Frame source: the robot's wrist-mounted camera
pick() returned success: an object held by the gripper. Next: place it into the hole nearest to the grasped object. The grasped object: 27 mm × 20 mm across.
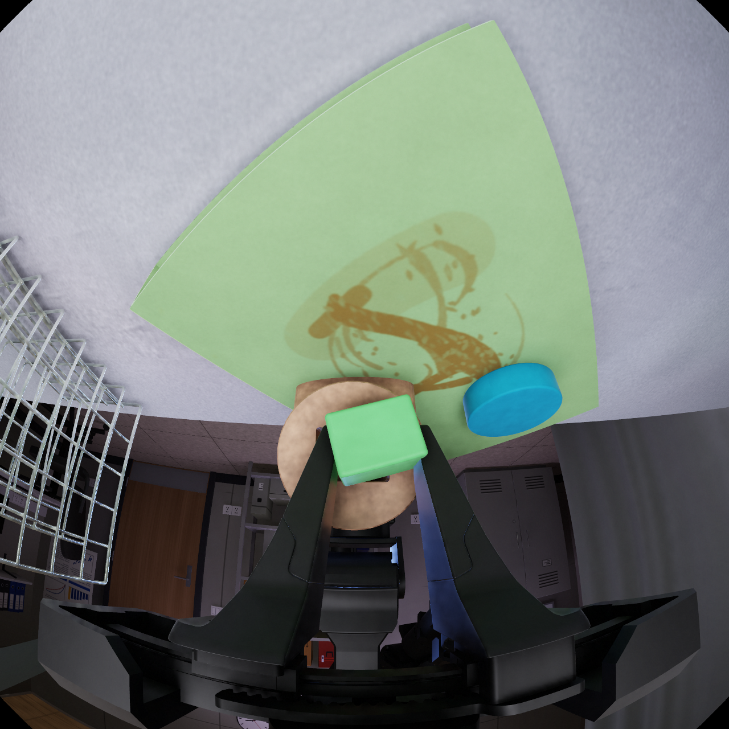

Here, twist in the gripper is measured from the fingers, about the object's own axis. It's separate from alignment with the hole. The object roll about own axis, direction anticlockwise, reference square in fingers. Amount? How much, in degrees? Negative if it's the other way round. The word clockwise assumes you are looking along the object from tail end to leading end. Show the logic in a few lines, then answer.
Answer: Across its leading end, its midline runs from [337, 461] to [408, 442]
Square in the fingers, that would run from [336, 452] to [409, 451]
So it's rolled about 14° anticlockwise
Answer: +14
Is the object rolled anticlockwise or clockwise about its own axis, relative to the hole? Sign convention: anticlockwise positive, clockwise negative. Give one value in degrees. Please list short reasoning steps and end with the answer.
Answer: Across its leading end, its midline runs from [337, 461] to [408, 442]
Matched to the hole, that would run from [336, 451] to [409, 451]
So it's rolled about 15° anticlockwise
Answer: +15
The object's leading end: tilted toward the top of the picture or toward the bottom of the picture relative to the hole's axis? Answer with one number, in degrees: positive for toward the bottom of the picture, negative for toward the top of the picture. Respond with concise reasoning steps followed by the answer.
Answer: Leading end at [373, 452]
20 mm back along its center line: [375, 439]
If it were straight, that would be at [375, 448]
The difference has a component of 9.4 px toward the top of the picture
At about 3.19 px/mm, that's 9.4 / 3.19 = 2.9 mm
Its tail end leans asin(2.9 / 20) = 8° that way, so its leading end points toward the bottom of the picture
Answer: +8
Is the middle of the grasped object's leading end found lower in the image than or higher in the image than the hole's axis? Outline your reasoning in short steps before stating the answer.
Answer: Leading end at [373, 452], hole at [352, 454]
Gap along the axis ≈ 2.2 mm
Pushed straight in, it lands at [373, 452]
Its miss has a component of 2.3 px toward the top of the picture
Scale that way ≈ 2.65 px/mm
Offset = 2.3 / 2.65 = 0.9 mm
Answer: higher
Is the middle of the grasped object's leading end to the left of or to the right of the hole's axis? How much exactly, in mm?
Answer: right, 7.8 mm
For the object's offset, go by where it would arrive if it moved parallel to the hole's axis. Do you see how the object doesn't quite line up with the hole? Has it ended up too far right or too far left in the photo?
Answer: It's ended up too far right.
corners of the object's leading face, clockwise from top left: [331, 435], [400, 418], [416, 468], [343, 487]
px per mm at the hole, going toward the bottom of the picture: 2.6
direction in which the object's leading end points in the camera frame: [-0.01, 0.44, 0.90]
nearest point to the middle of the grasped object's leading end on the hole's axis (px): [352, 454]
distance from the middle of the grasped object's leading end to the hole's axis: 7.8 mm
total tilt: 8°
